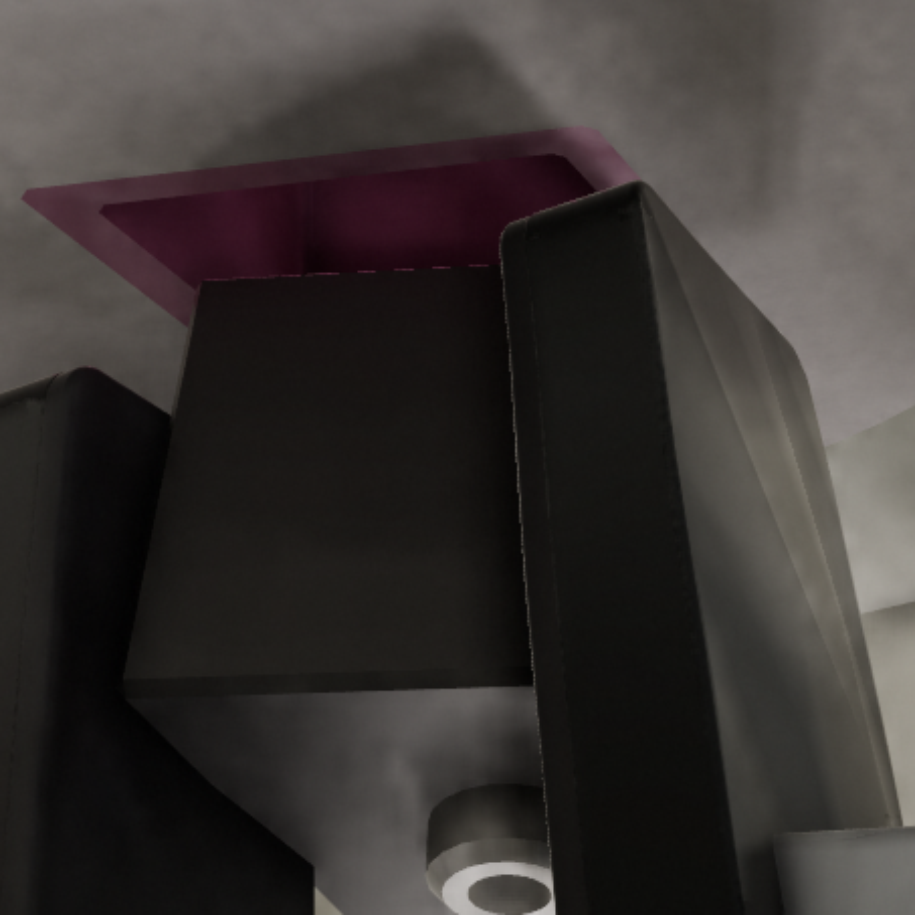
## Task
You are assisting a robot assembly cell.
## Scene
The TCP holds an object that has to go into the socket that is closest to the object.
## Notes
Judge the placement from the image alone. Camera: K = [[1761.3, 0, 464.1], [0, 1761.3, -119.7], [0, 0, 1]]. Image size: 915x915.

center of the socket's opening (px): (429, 270)
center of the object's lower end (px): (510, 384)
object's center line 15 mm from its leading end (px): (507, 617)
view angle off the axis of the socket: 61.6 degrees
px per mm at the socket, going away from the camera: 7.9
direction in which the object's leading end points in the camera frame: [0.03, -0.58, 0.81]
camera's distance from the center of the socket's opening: 11.1 cm
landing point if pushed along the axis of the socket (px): (500, 277)
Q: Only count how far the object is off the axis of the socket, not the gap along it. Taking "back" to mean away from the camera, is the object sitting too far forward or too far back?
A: too far back
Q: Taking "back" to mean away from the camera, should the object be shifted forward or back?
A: forward
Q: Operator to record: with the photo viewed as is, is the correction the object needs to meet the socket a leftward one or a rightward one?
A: Leftward
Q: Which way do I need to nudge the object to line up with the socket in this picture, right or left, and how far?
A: Left, 4 mm
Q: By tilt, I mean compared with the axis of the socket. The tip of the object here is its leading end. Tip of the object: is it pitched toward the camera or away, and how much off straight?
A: Away, 13.9°
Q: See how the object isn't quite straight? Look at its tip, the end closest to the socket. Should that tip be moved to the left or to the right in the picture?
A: Left
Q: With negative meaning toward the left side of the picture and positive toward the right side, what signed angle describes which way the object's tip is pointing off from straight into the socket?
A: +5.0°
